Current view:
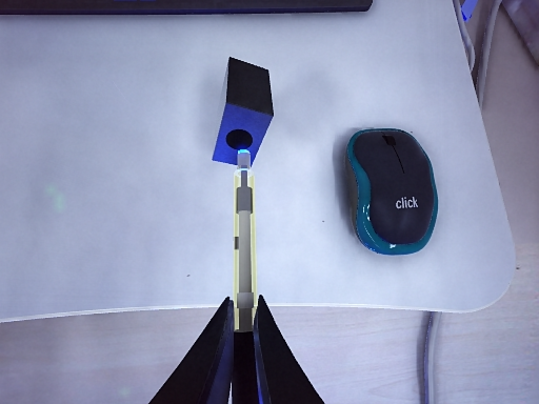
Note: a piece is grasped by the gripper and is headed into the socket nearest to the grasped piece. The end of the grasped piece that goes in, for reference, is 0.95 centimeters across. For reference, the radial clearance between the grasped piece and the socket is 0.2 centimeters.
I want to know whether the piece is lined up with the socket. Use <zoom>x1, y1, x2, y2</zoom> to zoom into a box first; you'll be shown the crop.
<zoom>180, 100, 300, 220</zoom>
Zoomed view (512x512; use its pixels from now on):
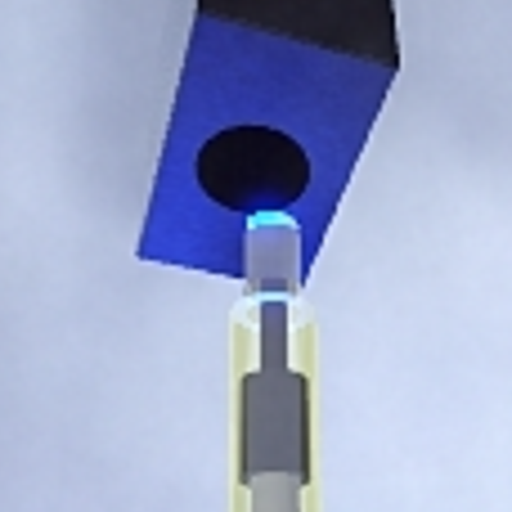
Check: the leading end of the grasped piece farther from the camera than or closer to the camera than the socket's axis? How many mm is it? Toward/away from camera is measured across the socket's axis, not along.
0.8 mm farther
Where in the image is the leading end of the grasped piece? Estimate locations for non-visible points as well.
(272, 226)
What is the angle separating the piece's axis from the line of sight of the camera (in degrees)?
58
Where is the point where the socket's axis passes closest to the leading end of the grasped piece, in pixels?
(252, 220)
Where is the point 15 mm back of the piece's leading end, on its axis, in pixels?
(273, 343)
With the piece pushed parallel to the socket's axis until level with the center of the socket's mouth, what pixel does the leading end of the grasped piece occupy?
(272, 177)
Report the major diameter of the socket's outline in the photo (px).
116
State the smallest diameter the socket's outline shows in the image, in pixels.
89
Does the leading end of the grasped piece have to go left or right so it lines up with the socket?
Left
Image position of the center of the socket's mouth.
(253, 171)
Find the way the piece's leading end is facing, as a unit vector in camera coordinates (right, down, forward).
[-0.05, -0.93, 0.36]
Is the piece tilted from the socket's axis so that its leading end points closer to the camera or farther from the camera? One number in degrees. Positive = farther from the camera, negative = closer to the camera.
-14
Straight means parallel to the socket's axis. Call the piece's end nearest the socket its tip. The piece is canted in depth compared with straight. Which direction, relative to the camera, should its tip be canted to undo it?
Away from the camera
